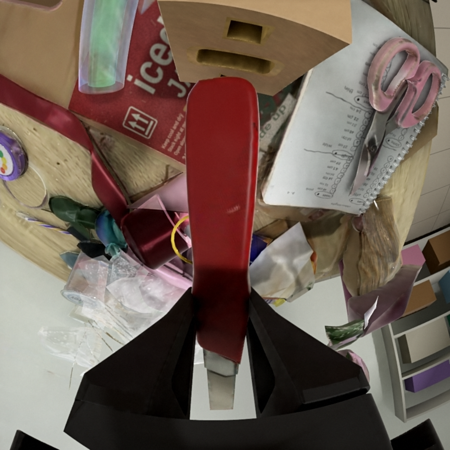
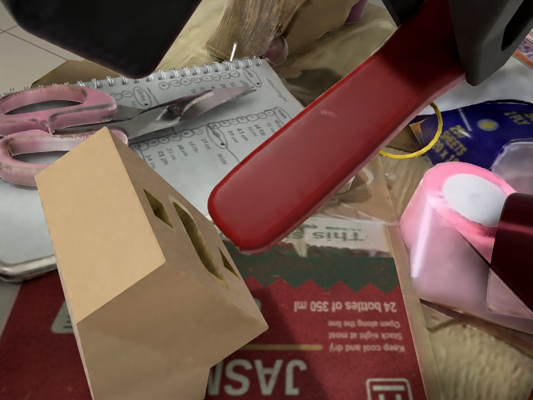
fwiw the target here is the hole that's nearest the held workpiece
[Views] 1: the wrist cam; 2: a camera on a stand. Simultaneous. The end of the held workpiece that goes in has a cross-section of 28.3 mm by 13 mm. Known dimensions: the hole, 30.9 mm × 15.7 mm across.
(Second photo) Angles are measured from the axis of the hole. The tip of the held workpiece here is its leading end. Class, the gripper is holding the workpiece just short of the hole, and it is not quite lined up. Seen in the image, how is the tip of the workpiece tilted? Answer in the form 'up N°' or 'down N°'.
down 7°
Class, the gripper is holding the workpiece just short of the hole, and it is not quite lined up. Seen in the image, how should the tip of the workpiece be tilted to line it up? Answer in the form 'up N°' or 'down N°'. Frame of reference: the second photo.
up 7°
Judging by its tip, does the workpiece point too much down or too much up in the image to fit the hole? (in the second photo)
down
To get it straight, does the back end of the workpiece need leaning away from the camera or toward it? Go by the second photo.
Toward the camera
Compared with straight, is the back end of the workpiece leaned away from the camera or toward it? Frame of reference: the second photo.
Away from the camera
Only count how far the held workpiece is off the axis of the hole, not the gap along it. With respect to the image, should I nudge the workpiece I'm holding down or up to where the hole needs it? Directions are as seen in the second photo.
up
